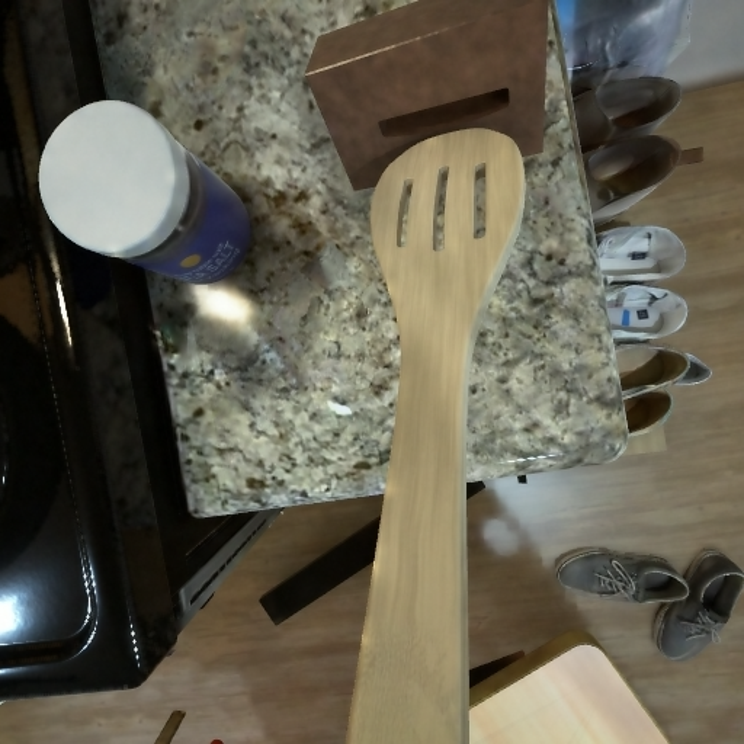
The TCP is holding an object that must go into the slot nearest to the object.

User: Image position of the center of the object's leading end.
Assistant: [450, 138]

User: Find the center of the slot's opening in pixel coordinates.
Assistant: [441, 117]

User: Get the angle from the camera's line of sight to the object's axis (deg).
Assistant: 28

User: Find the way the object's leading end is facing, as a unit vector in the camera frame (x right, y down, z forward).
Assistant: [0.14, -0.85, 0.51]

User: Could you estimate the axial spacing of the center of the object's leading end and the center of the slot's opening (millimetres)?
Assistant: 7

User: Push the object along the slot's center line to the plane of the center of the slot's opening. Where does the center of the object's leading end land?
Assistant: [450, 127]

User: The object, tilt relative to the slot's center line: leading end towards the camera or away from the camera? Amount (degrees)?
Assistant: 4° away

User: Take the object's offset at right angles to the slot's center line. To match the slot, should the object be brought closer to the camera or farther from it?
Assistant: Closer
